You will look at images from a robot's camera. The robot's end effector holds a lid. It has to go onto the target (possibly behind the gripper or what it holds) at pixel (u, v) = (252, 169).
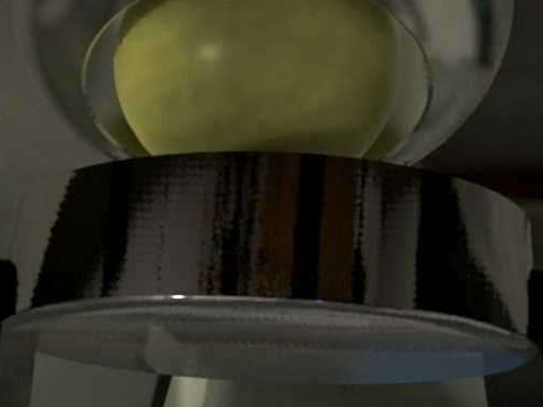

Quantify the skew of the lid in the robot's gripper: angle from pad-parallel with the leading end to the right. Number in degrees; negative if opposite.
2
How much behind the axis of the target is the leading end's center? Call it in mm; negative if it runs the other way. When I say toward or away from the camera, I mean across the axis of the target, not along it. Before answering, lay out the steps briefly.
Leading end at (266,236), target at (252,169)
Gap along the axis ≈ 12.6 mm
Pushed straight on, it lands at (268,155)
Its miss has a component of 15.0 px toward the viewer
Scale that way ≈ 4.15 px/mm
Offset = 15.0 / 4.15 = 3.6 mm
Final answer: -3.6
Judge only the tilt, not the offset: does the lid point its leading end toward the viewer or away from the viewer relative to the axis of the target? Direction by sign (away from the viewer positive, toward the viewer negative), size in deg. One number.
-15
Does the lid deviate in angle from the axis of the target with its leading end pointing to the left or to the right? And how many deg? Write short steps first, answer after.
Leading end at (266,236)
10 mm back along its center line: (264,314)
If it were straight, that would be at (264,308)
The difference has a component of 0.3 px to the left
At about 8.21 px/mm, that's 0.3 / 8.21 = 0.0 mm
Its tail end leans asin(0.0 / 10) = 0° that way
Final answer: 0°
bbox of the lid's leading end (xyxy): [14, 151, 530, 287]
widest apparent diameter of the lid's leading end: 516 px
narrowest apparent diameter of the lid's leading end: 135 px
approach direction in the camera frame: [0.06, -0.83, 0.56]
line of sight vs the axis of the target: 56°
